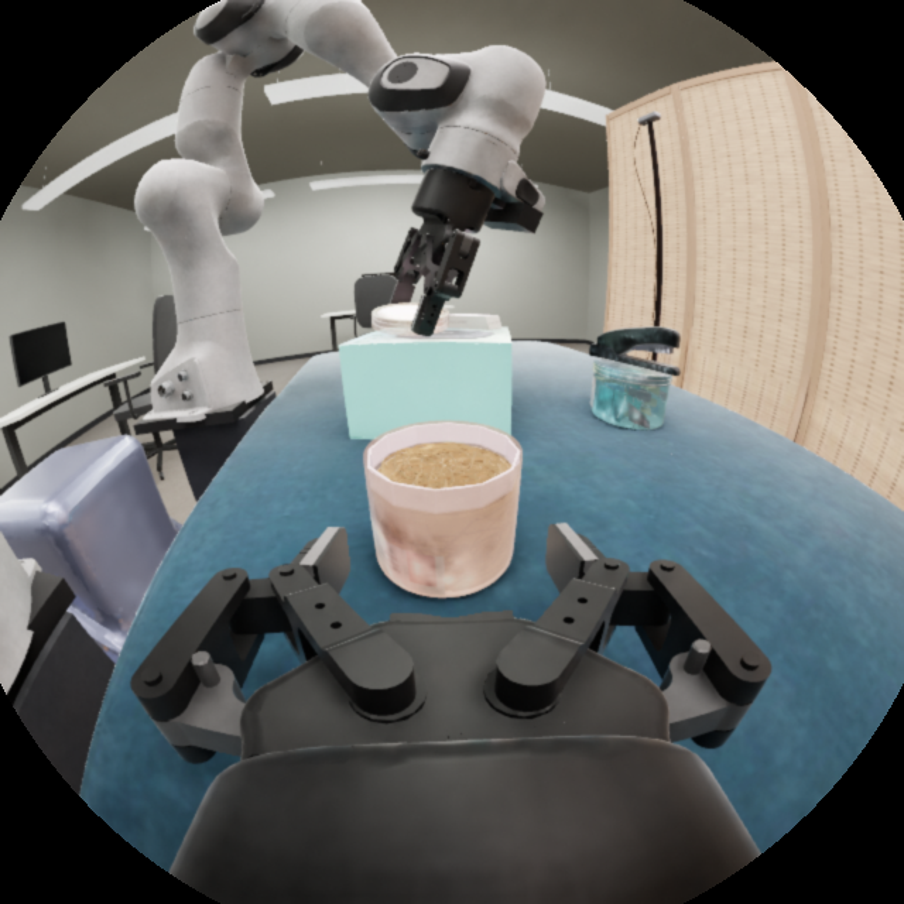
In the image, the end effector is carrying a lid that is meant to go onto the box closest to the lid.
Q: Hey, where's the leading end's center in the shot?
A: (410, 324)
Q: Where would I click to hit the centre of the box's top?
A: (436, 331)
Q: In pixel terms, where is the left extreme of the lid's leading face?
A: (371, 324)
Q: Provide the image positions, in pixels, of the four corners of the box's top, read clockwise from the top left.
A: (337, 344), (388, 327), (508, 326), (512, 341)
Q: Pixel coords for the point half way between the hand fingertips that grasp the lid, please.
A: (406, 325)
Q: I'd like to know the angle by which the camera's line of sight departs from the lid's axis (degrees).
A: 74°
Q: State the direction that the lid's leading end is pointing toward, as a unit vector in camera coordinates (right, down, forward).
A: [-0.06, 0.80, 0.59]
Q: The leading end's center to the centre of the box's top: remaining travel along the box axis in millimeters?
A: 10.3 mm
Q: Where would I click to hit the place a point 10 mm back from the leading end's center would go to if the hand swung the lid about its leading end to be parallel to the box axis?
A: (409, 315)
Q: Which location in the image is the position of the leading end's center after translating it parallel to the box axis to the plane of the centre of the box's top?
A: (410, 333)
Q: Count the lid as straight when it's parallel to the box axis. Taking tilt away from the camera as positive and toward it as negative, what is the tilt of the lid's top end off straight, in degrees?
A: -11°
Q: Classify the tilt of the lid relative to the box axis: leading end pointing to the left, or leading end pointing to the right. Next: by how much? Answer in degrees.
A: Left, 3°
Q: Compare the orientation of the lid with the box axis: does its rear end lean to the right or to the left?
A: Right
